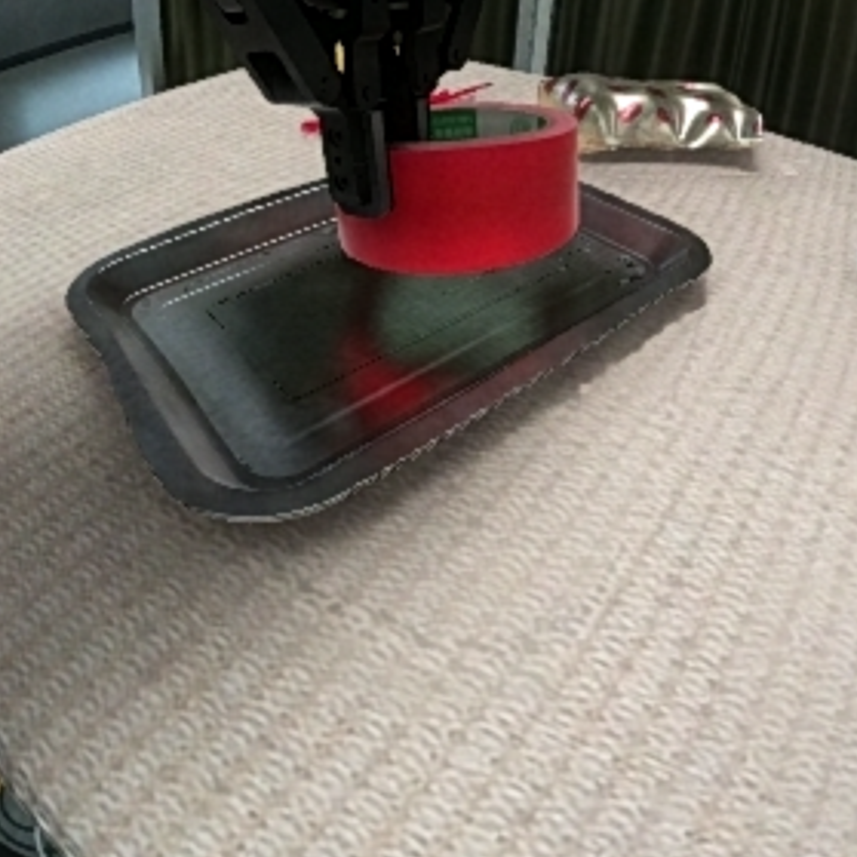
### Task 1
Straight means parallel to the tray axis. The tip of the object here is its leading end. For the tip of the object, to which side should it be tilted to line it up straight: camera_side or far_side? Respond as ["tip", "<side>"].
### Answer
["tip", "far_side"]
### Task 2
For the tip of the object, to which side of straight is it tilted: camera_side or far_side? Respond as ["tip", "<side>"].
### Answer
["tip", "camera_side"]
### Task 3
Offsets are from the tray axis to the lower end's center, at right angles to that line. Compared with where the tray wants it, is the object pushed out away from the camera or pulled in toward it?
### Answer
Pushed out
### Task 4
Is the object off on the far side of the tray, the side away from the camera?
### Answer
Yes
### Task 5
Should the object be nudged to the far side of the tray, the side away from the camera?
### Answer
No
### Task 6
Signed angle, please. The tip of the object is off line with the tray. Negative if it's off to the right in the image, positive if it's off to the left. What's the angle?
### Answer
-5°
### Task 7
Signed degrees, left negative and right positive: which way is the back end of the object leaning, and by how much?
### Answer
-5°
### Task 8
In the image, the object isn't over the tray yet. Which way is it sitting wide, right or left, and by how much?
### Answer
Right, 27 mm
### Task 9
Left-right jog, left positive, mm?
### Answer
27 mm
